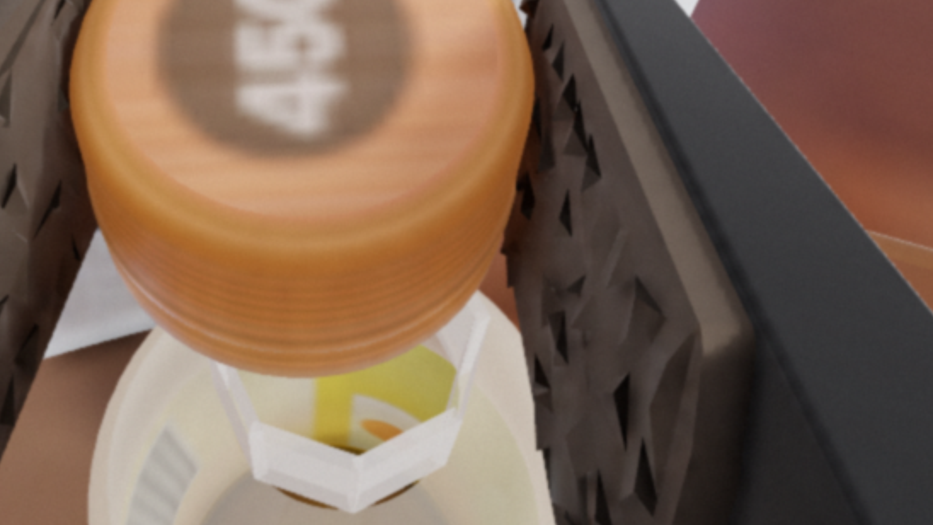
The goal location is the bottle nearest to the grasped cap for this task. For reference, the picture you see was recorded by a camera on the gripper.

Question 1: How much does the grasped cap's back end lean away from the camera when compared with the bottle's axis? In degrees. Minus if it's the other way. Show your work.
Bottom at (305, 184)
10 mm back along its center line: (304, 115)
If it were straight, that would be at (305, 117)
The difference has a component of 1.6 px away from the camera
At about 11.82 px/mm, that's 1.6 / 11.82 = 0.1 mm
Its back end leans asin(0.1 / 10) = 1° that way, so its bottom points towards the camera
Answer: +1
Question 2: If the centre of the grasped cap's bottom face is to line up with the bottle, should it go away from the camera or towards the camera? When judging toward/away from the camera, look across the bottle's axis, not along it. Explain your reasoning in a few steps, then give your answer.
Bottom at (305, 184), bottle at (348, 324)
Gap along the axis ≈ 19.9 mm
Pushed straight on, it lands at (305, 284)
Its miss has a component of 38.5 px away from the camera
Scale that way ≈ 10.11 px/mm
Offset = 38.5 / 10.11 = 3.8 mm
Answer: Towards
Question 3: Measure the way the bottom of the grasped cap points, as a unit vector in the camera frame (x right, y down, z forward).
[-0.04, 0.57, 0.82]
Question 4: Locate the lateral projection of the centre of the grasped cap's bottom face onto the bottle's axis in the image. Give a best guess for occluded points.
(356, 229)
